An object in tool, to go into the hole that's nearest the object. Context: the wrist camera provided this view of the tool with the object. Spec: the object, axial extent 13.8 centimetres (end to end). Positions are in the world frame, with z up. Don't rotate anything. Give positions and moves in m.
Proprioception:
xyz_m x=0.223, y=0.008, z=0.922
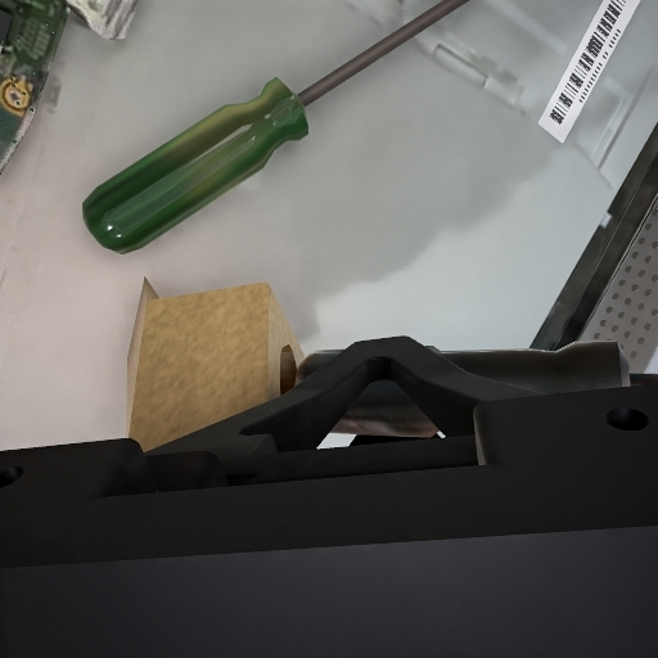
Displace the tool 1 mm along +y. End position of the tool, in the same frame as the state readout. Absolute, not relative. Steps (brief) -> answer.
Now at x=0.223, y=0.008, z=0.922
Move by x=0.000, y=0.001, z=0.000
x: 0.223 + 0.000 = 0.223
y: 0.008 + 0.001 = 0.009
z: 0.922 + 0.000 = 0.922
=> x=0.223, y=0.009, z=0.922
